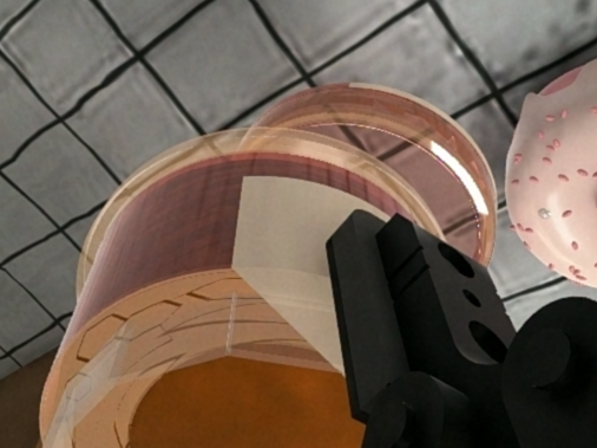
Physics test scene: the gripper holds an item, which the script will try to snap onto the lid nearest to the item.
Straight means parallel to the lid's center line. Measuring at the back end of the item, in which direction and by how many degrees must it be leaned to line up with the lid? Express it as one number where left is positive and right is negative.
+11°

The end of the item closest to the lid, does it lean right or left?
It leans left.

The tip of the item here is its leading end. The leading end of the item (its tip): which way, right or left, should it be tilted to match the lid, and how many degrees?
Right, 11°

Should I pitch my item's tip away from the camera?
No.

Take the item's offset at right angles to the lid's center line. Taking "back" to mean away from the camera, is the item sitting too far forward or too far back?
too far forward

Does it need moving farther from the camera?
Yes.

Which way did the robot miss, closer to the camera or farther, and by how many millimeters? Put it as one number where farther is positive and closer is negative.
-5 mm

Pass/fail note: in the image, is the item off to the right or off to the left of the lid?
Off to the left
